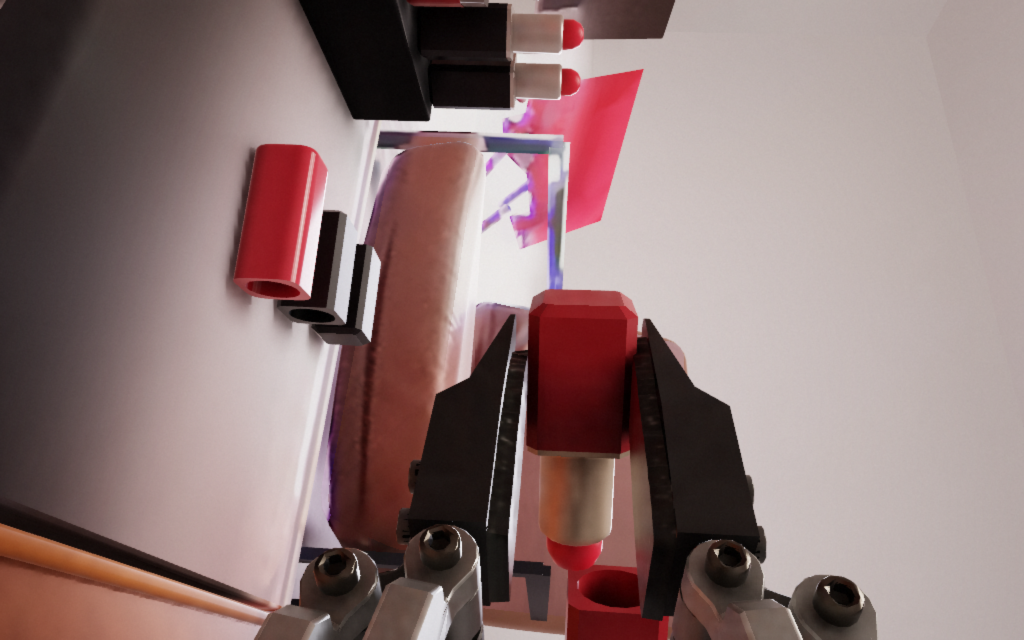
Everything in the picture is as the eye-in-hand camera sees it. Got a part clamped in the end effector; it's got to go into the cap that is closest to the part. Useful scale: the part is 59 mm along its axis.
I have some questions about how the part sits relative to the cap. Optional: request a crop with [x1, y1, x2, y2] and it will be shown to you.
[390, 300, 730, 640]
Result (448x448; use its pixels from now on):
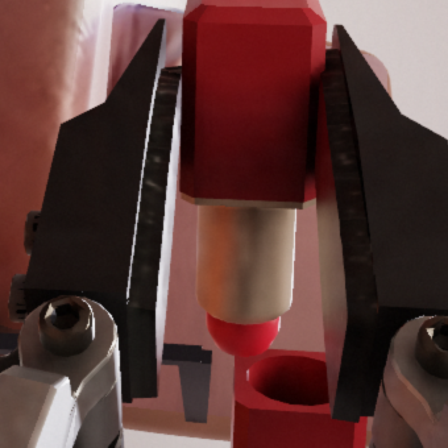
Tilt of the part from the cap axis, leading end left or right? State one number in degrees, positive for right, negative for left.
0.6
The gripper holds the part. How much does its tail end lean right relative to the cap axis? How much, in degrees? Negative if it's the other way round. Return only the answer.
-0.6
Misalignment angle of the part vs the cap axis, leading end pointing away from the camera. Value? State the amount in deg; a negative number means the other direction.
5.2
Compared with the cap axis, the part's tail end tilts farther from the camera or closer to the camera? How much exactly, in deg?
5.2 degrees closer
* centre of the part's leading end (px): [241, 349]
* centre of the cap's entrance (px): [297, 379]
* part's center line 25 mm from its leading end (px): [246, 208]
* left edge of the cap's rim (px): [246, 374]
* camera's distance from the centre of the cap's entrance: 17.5 cm
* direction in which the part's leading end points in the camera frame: [-0.01, 0.97, 0.23]
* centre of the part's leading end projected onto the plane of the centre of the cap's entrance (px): [240, 374]
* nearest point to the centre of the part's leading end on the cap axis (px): [299, 354]
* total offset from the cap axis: 9 mm
